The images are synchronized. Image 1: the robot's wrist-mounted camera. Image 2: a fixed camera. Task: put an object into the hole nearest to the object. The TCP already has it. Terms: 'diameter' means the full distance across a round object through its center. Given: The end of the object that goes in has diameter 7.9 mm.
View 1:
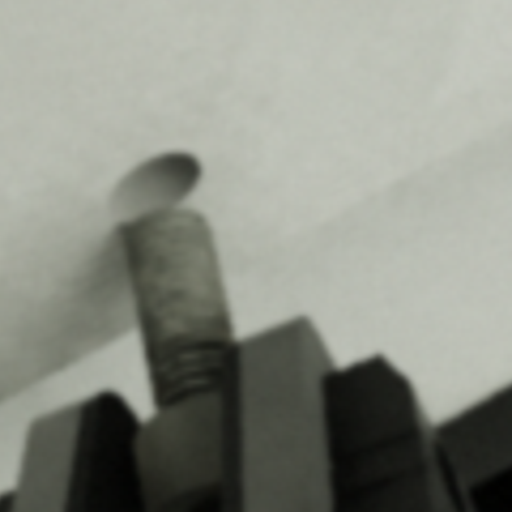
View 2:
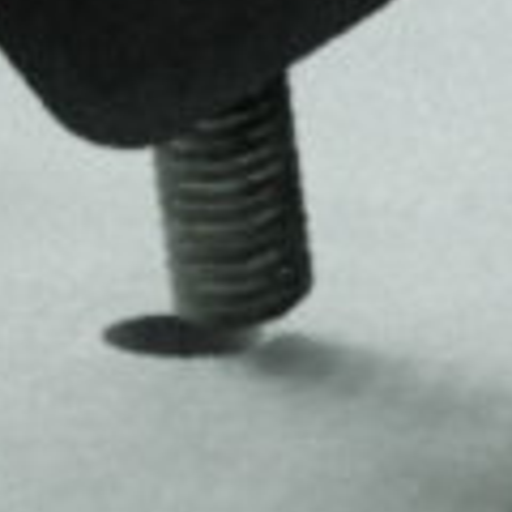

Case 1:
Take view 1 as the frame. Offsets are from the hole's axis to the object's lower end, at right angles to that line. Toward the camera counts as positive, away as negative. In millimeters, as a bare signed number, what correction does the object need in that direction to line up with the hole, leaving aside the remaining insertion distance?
3.3
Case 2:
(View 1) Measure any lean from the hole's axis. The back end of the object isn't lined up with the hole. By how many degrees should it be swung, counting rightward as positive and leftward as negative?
+16°
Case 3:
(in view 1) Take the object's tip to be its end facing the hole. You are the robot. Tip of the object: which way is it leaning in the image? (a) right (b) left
a
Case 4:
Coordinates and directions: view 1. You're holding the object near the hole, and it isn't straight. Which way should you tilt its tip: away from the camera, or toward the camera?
toward
